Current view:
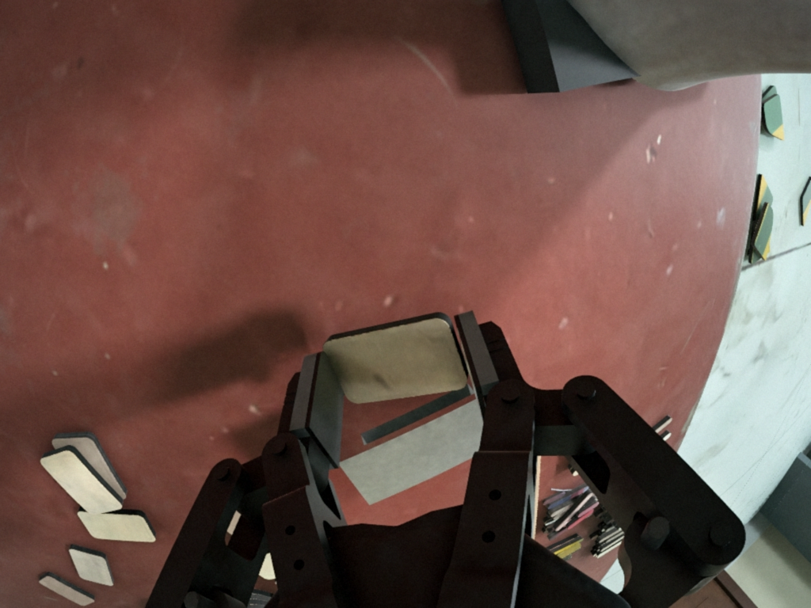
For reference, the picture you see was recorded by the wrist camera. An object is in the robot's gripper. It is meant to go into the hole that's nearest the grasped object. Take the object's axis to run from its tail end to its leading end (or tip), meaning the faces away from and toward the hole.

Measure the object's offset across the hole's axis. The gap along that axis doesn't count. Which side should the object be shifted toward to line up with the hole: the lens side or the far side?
the far side
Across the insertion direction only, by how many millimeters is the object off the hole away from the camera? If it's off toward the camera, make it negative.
-7.2 mm
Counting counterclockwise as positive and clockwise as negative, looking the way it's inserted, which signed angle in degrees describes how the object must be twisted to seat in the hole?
29°
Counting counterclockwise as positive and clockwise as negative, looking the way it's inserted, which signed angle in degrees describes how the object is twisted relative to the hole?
-29°
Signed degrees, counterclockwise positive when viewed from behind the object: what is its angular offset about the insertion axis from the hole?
-29
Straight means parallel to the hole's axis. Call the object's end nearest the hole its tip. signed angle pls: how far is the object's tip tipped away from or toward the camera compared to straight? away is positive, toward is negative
-9°
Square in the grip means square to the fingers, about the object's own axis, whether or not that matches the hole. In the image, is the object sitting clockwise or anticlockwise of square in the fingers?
clockwise
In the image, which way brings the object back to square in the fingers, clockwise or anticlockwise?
anticlockwise
